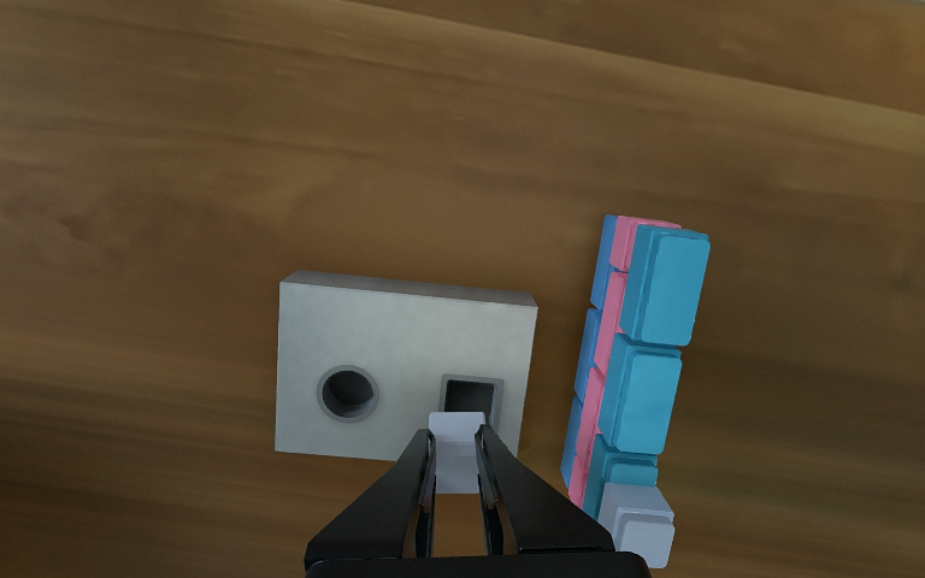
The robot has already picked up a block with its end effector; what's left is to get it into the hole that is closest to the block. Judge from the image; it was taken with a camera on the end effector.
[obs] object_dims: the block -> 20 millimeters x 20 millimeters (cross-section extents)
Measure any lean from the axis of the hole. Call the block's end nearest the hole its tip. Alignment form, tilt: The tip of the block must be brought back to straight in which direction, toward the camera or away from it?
The tip must be brought back 15° away from the camera.

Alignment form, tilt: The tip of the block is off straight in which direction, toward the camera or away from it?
The tip is off straight by 15° toward the camera.

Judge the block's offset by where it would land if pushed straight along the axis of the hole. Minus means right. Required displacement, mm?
-6 mm

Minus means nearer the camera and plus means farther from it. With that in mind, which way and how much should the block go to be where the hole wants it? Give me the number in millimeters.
+3 mm

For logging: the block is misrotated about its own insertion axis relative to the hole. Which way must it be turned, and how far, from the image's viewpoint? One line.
clockwise 6 degrees

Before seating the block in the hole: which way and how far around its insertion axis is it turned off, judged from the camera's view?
counterclockwise 6°
